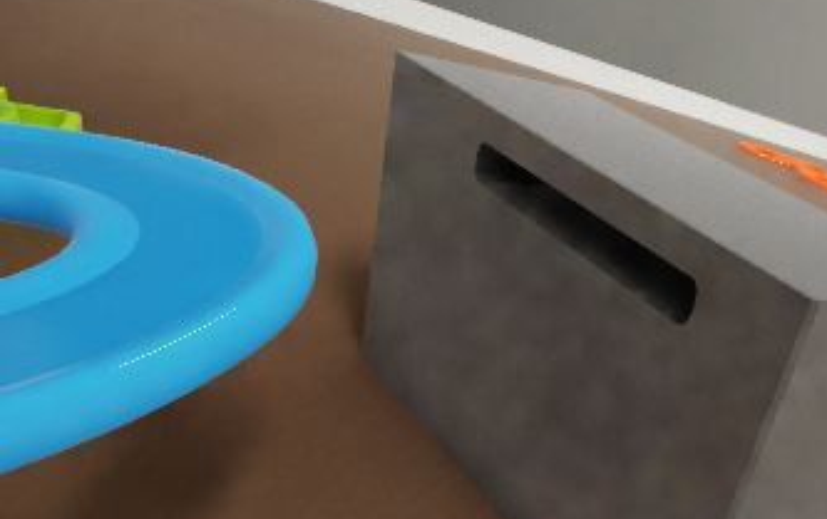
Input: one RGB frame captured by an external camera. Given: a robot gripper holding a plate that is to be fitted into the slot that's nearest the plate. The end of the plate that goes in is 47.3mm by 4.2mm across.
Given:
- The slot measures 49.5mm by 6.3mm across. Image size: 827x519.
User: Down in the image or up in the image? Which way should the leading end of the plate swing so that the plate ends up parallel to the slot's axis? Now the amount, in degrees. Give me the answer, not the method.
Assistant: 6.8 degrees down
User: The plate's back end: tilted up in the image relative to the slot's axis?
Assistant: No
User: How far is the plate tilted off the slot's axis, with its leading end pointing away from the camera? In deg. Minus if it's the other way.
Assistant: -2.3
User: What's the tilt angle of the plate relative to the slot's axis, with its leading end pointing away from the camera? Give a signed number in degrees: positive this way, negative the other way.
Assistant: -2.3
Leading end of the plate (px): (299, 217)
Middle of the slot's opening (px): (570, 223)
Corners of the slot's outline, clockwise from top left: (479, 139), (701, 283), (686, 330), (472, 178)
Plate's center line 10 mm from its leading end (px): (151, 229)
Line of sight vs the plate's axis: 75.1 degrees
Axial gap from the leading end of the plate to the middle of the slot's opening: 3.0 cm
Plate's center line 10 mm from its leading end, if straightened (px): (149, 215)
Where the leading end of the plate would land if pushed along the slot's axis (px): (568, 220)
